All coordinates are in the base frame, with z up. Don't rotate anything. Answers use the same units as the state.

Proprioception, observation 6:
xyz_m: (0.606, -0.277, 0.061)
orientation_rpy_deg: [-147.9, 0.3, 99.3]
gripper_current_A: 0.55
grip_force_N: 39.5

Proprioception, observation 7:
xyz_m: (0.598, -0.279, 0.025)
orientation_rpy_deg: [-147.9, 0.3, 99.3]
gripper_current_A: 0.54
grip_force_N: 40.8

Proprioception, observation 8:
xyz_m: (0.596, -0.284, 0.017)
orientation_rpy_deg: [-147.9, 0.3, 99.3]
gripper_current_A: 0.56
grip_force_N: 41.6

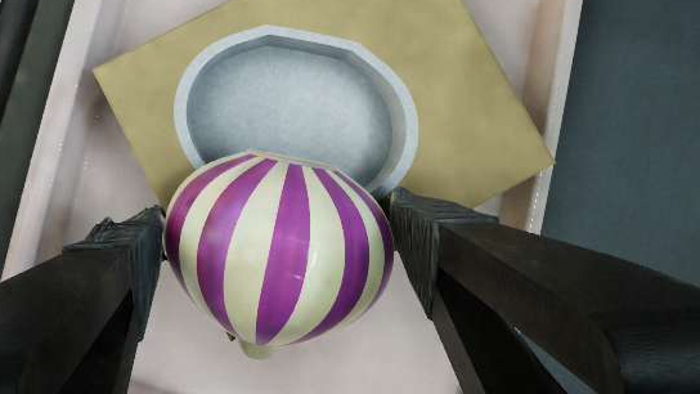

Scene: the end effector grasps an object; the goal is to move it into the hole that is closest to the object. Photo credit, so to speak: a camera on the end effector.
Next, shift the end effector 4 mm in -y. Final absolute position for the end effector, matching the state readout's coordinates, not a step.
(0.596, -0.288, 0.017)
